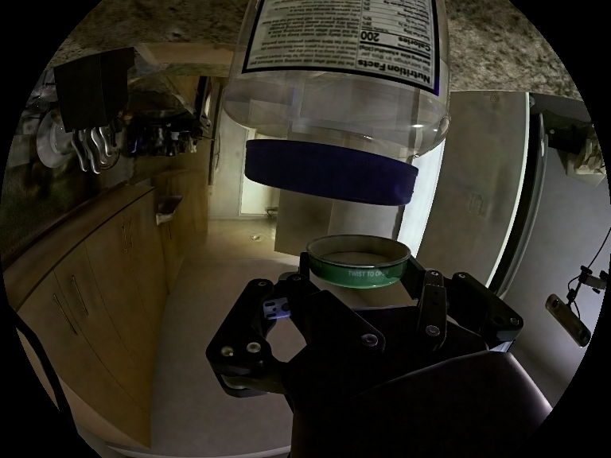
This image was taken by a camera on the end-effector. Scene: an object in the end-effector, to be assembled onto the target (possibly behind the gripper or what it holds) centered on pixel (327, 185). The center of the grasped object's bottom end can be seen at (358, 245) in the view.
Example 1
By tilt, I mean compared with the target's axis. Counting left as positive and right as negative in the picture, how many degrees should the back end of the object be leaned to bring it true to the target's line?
10°
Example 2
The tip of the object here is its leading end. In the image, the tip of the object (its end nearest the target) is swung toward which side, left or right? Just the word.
left
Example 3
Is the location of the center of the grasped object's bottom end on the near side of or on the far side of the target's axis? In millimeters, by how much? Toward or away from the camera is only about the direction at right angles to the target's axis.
Hard to tell from this view: probably between 10 mm to the near side and 10 mm to the far side. I'd look again from closer, or from another side.
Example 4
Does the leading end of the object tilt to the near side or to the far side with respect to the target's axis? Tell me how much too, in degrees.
far side, 6°
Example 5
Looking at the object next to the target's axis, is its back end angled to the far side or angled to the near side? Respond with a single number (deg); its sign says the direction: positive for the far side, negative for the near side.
-6
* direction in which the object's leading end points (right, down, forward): [-0.01, -0.98, -0.20]
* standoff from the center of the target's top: 37 mm
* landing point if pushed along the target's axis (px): (370, 194)
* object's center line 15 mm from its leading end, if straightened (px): (353, 264)
